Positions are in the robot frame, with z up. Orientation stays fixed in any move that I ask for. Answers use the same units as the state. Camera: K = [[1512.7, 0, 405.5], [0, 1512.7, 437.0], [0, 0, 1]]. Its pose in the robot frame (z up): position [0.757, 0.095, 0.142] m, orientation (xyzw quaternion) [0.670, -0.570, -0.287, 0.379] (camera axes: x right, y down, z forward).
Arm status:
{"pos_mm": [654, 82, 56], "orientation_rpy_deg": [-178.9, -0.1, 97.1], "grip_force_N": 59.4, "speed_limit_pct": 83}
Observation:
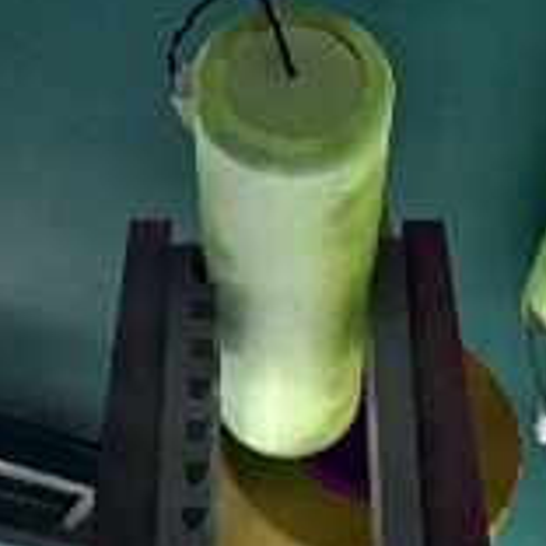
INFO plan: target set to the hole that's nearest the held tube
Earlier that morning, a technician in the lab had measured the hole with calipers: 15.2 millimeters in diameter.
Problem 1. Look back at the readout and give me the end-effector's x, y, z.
[654, 82, 56]
